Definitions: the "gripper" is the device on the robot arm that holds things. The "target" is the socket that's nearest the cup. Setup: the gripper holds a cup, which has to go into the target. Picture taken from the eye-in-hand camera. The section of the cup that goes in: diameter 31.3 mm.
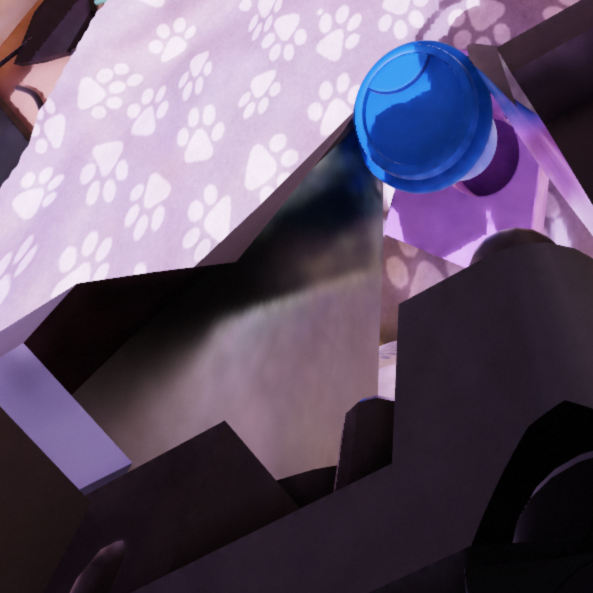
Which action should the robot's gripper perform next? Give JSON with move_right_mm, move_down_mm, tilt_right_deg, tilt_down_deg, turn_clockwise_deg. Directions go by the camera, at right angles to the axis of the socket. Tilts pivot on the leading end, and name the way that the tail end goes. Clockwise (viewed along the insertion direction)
{"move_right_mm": 0.3, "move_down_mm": 0.1, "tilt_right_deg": 0, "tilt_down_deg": 0, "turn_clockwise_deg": 0}
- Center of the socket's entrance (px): (475, 147)
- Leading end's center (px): (458, 136)
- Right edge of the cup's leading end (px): (497, 133)
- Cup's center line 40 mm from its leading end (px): (417, 108)
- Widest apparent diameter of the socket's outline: 92 px
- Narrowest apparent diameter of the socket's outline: 83 px
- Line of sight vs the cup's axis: 18°
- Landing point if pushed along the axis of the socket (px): (475, 147)
